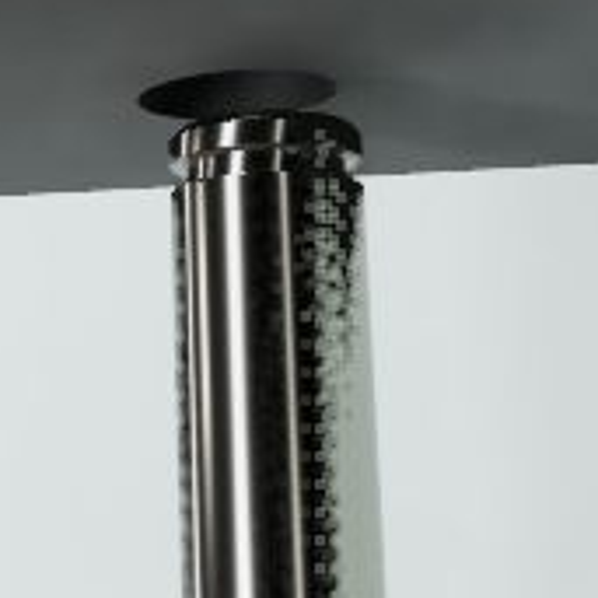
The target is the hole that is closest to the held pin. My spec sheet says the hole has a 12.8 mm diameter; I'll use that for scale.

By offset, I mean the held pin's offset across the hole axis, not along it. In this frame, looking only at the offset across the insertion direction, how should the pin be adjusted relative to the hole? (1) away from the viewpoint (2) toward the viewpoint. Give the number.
1
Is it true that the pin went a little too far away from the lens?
No
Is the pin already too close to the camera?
Yes
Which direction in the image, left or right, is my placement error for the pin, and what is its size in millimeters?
Right, 2 mm
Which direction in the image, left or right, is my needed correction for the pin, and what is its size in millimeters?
Left, 2 mm
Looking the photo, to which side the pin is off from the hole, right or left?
Right
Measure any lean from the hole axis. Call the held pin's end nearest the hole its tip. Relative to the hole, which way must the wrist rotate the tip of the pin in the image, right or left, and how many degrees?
Left, 2 degrees
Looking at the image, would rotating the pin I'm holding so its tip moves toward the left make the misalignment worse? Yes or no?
No
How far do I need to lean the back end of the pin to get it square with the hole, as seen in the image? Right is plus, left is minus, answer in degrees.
2°
